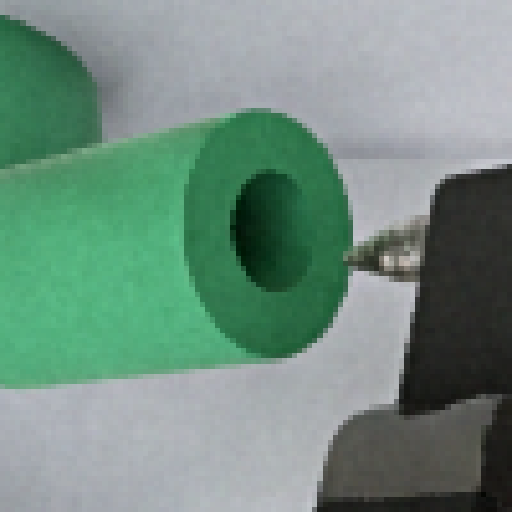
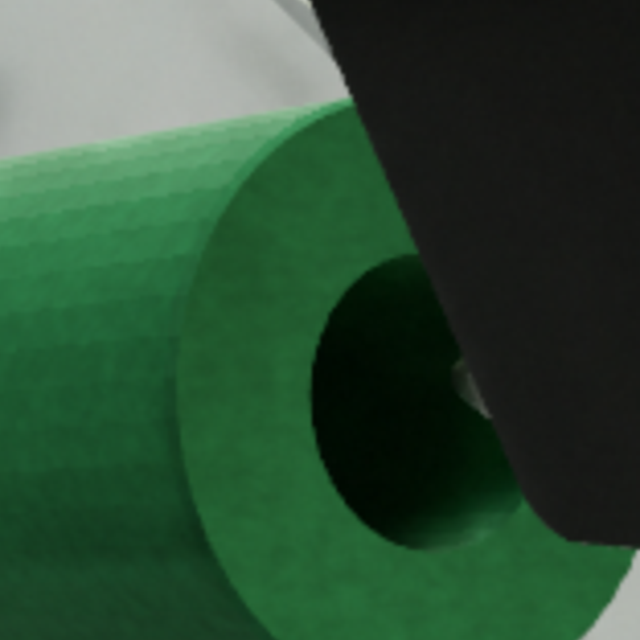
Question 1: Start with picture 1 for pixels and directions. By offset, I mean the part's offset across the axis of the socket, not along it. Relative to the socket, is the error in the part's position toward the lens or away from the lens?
Away from the lens
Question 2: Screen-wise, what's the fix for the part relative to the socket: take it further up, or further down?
Take it further up on the screen.
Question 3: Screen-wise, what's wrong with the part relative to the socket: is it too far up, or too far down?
It's too far down on the screen.
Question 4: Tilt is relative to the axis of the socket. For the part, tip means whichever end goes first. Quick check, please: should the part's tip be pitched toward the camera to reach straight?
No
